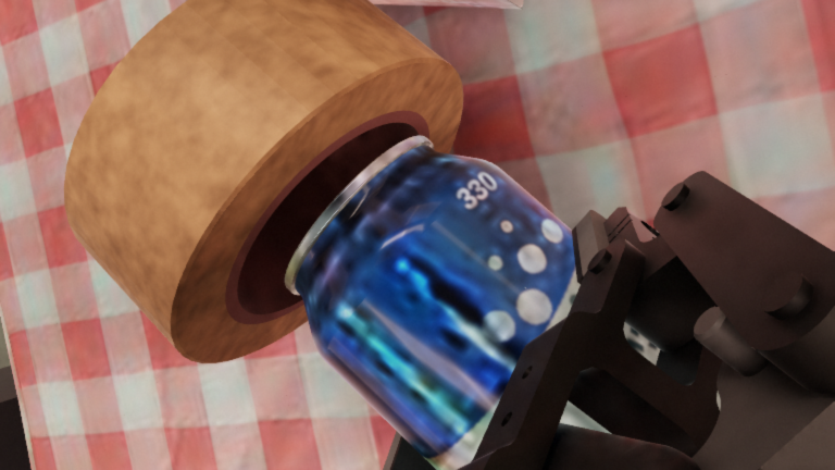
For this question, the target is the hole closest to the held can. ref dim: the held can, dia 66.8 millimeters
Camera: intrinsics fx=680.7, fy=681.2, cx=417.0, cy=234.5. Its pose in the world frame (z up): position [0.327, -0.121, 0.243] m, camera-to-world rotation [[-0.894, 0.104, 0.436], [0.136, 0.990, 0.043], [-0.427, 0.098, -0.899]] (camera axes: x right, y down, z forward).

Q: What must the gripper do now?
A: Tilt the held can's tail end 7 deg closer to the camera, pivoting on its leading end. Shift the held can 6.0 mm down in the image and 9.5 mm farther from the camera. Then slide it straight in.
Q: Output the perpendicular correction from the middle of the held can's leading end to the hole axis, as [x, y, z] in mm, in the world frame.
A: [6.7, 6.5, -6.2]
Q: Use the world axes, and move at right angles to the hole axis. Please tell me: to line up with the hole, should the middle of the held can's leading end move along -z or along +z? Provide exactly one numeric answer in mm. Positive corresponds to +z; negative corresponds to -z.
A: -6.2
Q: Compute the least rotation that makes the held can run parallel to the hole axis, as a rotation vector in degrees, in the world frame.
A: [4, 4, 3]
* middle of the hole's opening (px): [336, 222]
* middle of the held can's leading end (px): [358, 213]
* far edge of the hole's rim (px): [365, 247]
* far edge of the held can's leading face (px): [372, 228]
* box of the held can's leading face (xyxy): [283, 134, 427, 288]
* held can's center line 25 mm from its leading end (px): [427, 276]
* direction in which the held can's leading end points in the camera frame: [-0.73, -0.66, 0.15]
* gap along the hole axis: 6.6 mm
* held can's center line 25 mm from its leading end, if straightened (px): [426, 275]
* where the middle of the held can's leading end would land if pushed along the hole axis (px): [341, 198]
